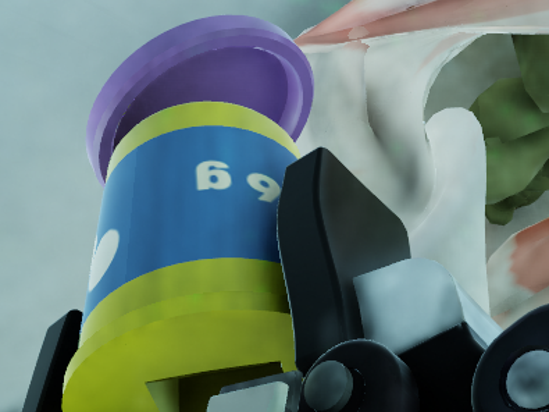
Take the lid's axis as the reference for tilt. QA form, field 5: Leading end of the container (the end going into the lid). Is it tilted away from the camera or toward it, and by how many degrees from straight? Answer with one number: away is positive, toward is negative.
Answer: 11°
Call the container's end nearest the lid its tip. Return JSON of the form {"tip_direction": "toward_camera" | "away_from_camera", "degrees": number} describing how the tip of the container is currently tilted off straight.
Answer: {"tip_direction": "away_from_camera", "degrees": 11}
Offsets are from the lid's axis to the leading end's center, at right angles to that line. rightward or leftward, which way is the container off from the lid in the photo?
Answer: leftward
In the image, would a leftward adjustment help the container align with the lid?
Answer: No
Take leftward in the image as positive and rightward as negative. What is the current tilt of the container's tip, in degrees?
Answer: -18°
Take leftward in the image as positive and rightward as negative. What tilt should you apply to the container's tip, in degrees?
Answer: 18°
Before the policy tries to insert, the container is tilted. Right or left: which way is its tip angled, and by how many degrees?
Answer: Right, 18 degrees
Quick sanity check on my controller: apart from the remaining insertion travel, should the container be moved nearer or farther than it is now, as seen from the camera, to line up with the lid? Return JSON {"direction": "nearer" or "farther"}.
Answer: {"direction": "farther"}
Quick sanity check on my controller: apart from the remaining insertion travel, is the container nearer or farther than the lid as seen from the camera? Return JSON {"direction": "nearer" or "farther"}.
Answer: {"direction": "nearer"}
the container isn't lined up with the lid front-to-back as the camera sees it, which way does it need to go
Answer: back, away from the camera
